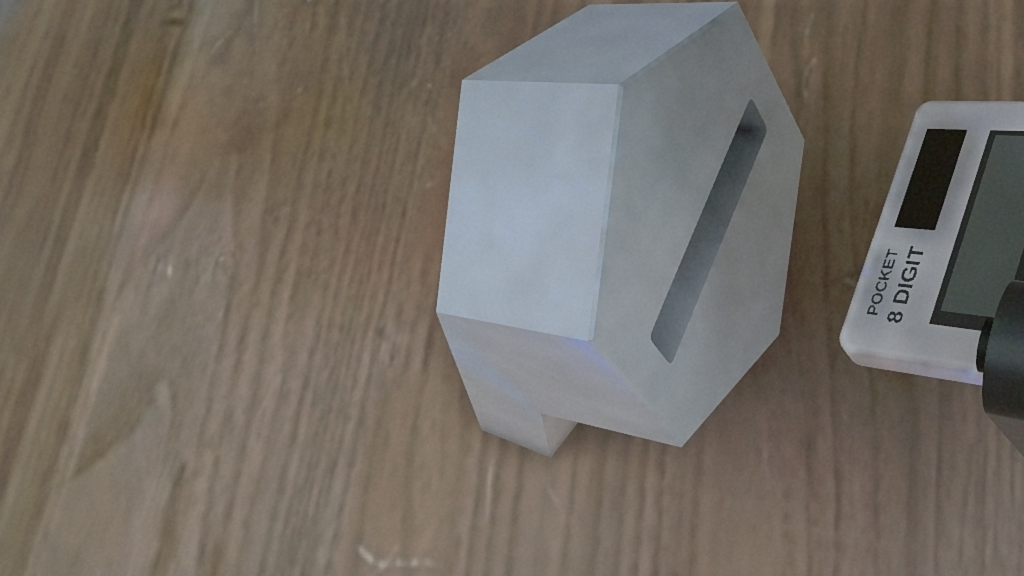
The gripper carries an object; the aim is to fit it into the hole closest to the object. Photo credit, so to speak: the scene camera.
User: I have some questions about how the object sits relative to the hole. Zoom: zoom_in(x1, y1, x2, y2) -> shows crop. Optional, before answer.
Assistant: zoom_in(514, 0, 1024, 510)
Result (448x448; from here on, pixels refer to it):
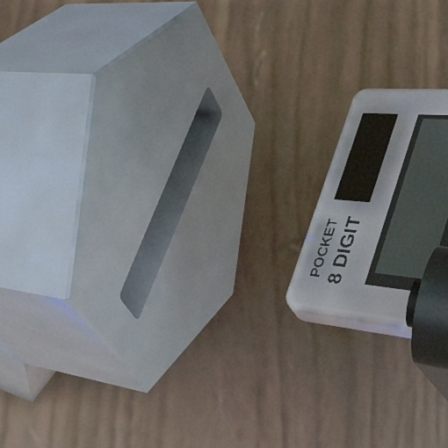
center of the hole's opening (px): (173, 199)
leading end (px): (325, 200)
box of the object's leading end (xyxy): [281, 87, 364, 319]
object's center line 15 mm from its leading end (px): (393, 205)
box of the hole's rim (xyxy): [118, 84, 223, 321]
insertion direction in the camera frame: [-0.78, -0.13, 0.61]
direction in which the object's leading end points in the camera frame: [-0.75, -0.11, 0.66]
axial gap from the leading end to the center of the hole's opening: 32.4 mm
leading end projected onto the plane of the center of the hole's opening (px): (192, 187)

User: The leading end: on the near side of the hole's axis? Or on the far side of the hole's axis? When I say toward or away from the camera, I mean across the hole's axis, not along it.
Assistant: far side

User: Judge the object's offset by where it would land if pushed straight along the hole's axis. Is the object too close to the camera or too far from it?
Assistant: Too far

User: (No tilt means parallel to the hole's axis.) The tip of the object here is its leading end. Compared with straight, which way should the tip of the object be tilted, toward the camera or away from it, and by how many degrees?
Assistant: Toward the camera, 4°

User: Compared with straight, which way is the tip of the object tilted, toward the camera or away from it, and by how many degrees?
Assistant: Away from the camera, 4°

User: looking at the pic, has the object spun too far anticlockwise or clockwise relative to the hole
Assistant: anticlockwise

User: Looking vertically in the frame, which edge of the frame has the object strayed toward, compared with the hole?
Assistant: The top edge

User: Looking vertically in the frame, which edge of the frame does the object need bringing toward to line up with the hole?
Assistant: The bottom edge

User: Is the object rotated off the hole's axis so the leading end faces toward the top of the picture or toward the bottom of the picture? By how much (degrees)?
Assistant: down, 1 degree
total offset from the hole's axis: 8.9 mm
